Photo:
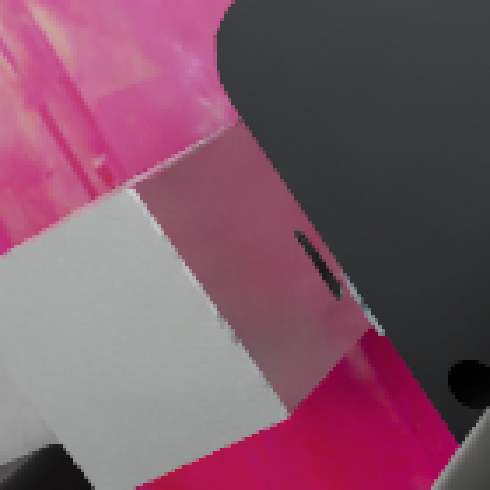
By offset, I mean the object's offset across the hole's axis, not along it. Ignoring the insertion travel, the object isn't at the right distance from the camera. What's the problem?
It's too close to the camera.
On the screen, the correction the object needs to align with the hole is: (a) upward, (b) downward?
(a) upward
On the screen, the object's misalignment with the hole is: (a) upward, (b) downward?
(b) downward
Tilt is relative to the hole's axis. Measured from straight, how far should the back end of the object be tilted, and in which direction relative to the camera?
10°, away from the camera
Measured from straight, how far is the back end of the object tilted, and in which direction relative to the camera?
10°, toward the camera
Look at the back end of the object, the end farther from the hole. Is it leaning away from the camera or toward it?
Toward it
